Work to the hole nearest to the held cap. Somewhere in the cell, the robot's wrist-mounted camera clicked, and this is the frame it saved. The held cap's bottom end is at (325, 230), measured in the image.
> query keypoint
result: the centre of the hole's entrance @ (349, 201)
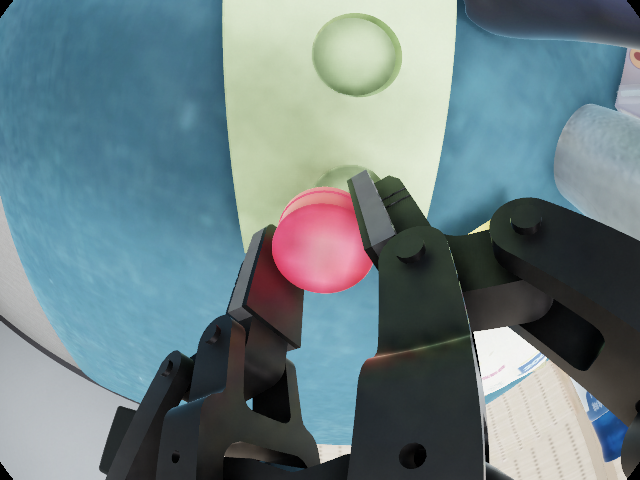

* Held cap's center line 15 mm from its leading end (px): (322, 255)
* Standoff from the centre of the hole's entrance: 26.3 mm
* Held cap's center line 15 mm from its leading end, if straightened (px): (326, 259)
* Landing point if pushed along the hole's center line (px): (323, 196)

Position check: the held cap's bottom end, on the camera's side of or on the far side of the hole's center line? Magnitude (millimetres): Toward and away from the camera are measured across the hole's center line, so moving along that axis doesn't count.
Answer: Camera's side, 3.9 mm

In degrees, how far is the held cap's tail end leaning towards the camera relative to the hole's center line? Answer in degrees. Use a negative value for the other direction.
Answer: 6

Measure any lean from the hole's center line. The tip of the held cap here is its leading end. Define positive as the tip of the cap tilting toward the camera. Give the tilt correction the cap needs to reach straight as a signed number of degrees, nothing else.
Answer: 6

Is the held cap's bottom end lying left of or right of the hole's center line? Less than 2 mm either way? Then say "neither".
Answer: Left

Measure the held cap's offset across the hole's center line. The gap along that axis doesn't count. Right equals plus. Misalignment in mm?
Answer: -10.1 mm
